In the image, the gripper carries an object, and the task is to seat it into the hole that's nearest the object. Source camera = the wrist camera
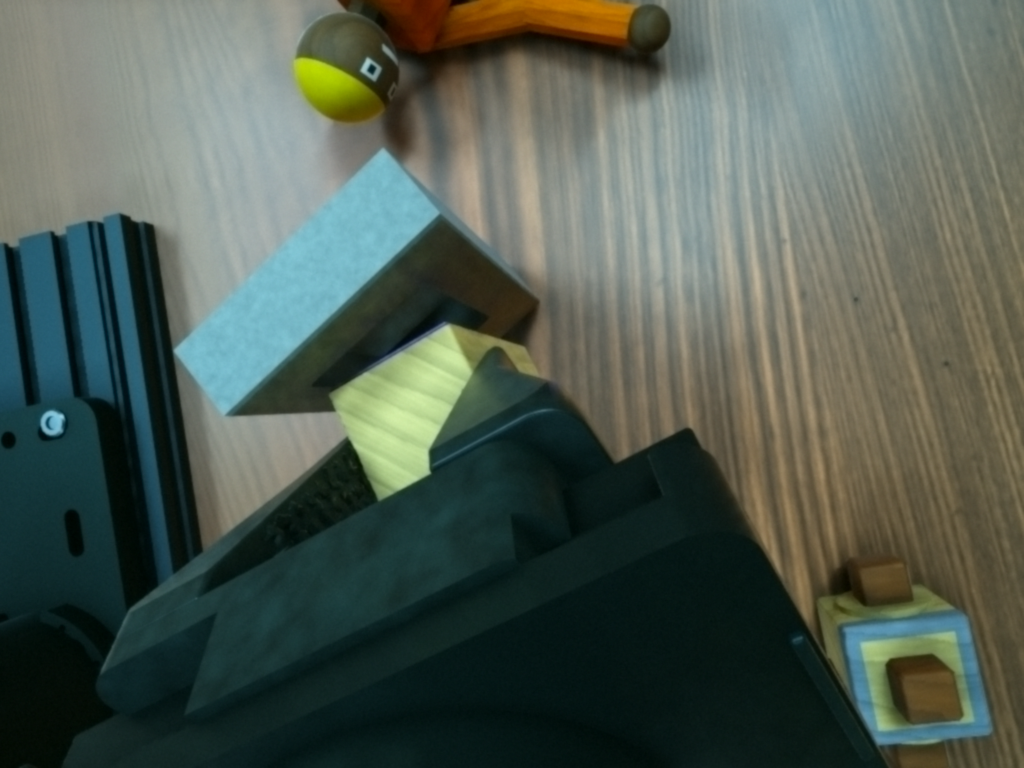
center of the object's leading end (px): [439, 364]
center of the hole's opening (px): [414, 346]
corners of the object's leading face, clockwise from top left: [324, 391], [447, 318], [524, 344], [433, 394]
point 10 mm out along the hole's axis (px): [439, 376]
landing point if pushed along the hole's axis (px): [420, 341]

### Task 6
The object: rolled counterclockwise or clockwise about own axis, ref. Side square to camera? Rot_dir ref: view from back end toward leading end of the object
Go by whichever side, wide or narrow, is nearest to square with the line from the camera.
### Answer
counterclockwise

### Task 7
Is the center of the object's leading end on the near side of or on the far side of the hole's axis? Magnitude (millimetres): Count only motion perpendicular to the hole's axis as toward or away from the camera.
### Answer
0 mm

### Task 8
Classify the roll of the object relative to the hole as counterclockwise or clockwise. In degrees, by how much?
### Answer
counterclockwise, 3°

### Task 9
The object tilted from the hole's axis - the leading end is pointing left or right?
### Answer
right

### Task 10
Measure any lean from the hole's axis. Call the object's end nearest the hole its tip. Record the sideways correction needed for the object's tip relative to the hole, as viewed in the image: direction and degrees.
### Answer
Left, 13°
